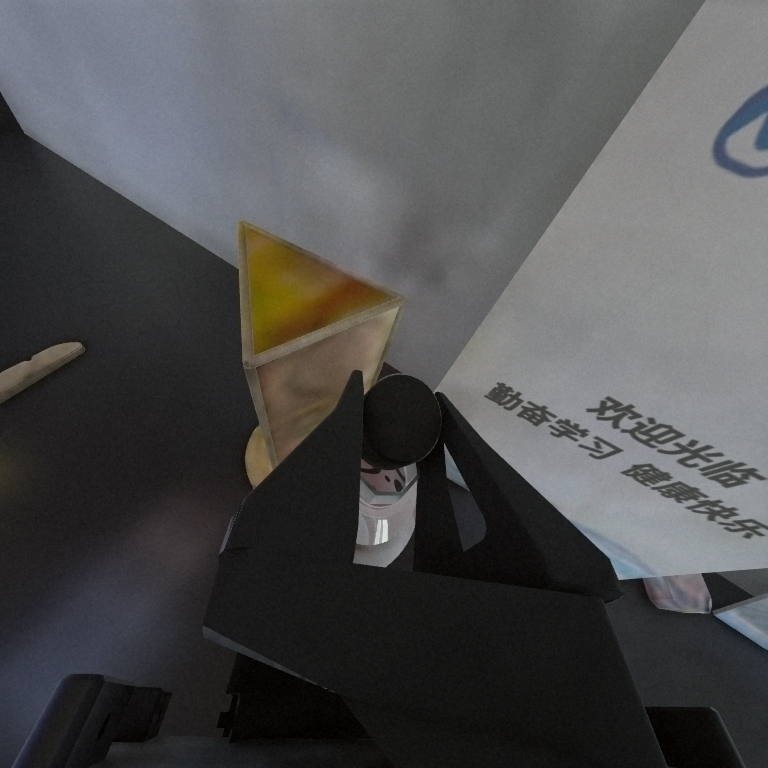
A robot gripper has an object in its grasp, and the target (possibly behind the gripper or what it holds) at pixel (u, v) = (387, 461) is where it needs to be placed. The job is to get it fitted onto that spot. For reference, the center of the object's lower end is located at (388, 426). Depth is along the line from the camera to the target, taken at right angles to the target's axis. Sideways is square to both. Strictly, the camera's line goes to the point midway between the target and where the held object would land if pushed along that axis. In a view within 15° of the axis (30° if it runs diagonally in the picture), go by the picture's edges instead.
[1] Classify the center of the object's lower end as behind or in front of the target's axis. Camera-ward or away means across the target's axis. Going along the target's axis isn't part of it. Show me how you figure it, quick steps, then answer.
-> Bottom at (388, 426), target at (387, 461)
Gap along the axis ≈ 7.9 mm
Pushed straight on, it lands at (384, 434)
Its miss has a component of 21.0 px away from the viewer
Scale that way ≈ 2.3 px/mm
Offset = 21.0 / 2.3 = 9.1 mm
Answer: Behind
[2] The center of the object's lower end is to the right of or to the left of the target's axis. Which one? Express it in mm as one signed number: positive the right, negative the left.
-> -6.7
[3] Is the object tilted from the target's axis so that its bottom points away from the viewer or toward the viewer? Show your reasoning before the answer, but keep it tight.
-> Bottom at (388, 426)
10 mm back along its center line: (397, 421)
If it were straight, that would be at (395, 414)
The difference has a component of 3.9 px toward the viewer
At about 2.39 px/mm, that's 3.9 / 2.39 = 1.6 mm
Its tail end leans asin(1.6 / 10) = 9° that way, so its bottom points away from the viewer
Answer: Away
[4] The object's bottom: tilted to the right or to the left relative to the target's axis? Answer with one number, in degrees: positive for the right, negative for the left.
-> -11
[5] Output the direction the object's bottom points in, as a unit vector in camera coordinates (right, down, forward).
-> [-0.30, 0.31, 0.90]
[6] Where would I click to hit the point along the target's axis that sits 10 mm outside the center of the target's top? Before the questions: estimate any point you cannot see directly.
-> (394, 452)
